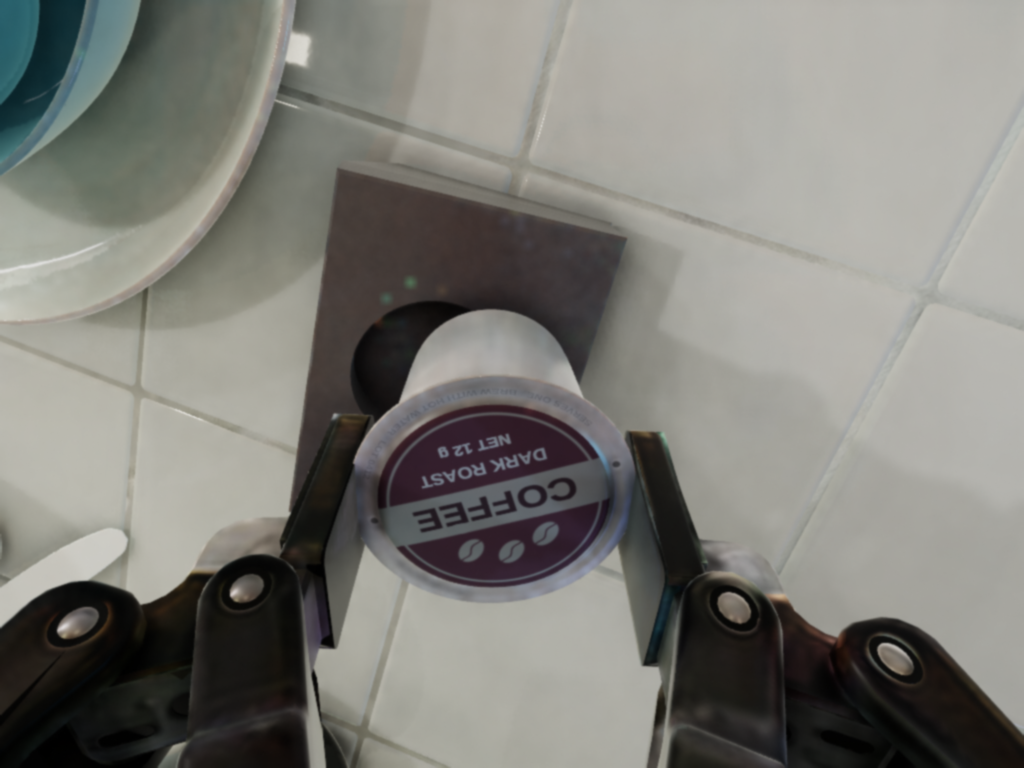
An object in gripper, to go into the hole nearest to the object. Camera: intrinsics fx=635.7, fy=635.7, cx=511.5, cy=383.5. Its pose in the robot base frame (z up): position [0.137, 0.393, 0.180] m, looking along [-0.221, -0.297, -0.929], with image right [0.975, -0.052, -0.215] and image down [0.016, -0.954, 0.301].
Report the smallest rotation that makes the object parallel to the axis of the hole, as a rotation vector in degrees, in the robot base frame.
[-3, 6, 2]
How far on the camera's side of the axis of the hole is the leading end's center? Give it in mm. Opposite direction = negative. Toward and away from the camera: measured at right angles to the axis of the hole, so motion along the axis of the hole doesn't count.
1
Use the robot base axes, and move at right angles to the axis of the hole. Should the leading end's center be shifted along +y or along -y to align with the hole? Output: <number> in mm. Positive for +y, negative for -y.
-2
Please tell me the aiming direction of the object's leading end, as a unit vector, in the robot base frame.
[-0.24, 0.20, -0.95]
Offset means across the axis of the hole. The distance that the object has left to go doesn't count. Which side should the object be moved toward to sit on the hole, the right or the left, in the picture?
left
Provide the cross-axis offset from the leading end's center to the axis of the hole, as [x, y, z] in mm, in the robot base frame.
[-13.0, -2.0, 4.6]
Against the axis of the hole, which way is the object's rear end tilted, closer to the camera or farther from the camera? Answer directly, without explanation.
farther
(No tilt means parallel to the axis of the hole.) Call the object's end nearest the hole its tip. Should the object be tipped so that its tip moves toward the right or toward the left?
Its tip should move toward the left.
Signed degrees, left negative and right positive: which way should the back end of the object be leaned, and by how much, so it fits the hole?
+6.7°
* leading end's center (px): [491, 379]
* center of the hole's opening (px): [432, 377]
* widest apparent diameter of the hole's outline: 161 px
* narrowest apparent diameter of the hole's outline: 145 px
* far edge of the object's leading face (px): [501, 443]
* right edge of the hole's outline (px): [510, 363]
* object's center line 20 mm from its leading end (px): [492, 424]
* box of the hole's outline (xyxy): [350, 301, 511, 446]
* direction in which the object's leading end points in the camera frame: [-0.04, -0.48, 0.87]
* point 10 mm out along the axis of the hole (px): [434, 395]
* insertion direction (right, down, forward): [-0.15, -0.43, 0.89]
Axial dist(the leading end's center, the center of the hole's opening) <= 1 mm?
no
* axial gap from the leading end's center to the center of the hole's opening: 9 mm
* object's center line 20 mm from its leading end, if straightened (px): [502, 419]
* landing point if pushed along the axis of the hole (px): [486, 365]
